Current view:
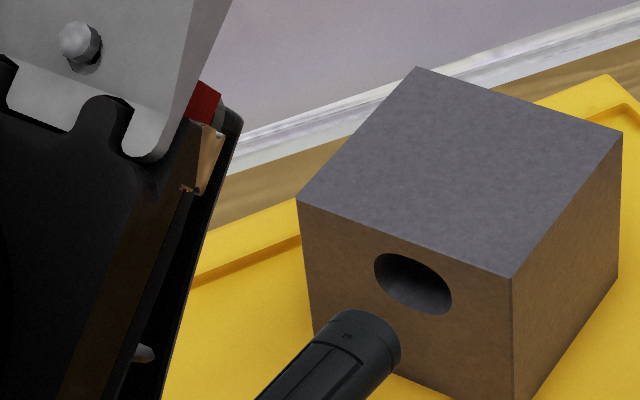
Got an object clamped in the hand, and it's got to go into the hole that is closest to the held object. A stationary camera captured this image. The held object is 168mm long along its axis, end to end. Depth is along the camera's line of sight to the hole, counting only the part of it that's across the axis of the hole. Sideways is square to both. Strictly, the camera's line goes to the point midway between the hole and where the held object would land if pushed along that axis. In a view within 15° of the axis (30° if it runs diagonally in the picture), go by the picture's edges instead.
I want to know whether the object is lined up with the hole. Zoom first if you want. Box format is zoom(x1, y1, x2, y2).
zoom(290, 160, 530, 400)
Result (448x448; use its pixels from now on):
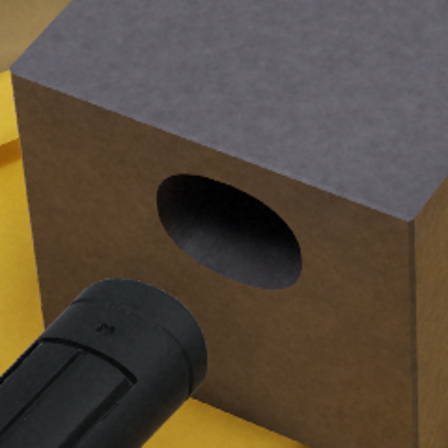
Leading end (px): [153, 326]
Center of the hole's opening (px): [228, 232]
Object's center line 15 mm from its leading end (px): [86, 394]
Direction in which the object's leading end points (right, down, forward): [0.54, -0.48, 0.69]
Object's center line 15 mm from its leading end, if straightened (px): [86, 408]
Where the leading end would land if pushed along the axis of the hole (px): [243, 216]
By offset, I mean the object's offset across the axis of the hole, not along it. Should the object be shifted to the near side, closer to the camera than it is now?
No
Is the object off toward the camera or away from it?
toward
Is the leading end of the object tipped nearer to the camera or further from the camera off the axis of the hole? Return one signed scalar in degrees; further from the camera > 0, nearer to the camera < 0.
+8
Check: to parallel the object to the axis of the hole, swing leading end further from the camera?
No
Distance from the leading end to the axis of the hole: 4.6 mm
